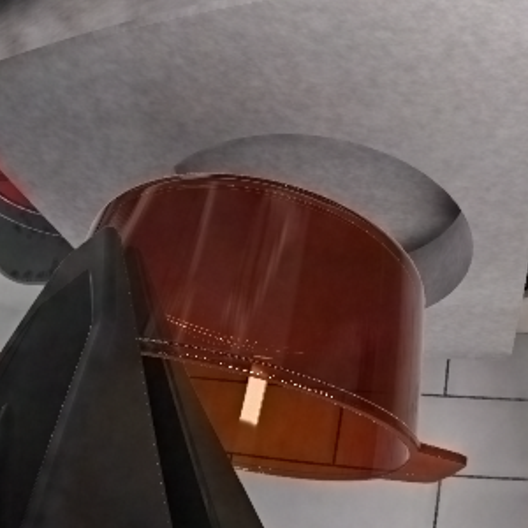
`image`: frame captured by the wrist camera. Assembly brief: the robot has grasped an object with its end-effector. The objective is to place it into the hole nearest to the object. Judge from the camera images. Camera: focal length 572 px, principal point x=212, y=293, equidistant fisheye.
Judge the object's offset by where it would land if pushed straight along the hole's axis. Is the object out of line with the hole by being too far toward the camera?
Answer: Yes

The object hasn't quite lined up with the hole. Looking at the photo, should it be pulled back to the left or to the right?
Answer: It should be pulled back to the right.

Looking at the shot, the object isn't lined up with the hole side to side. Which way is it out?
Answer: Left
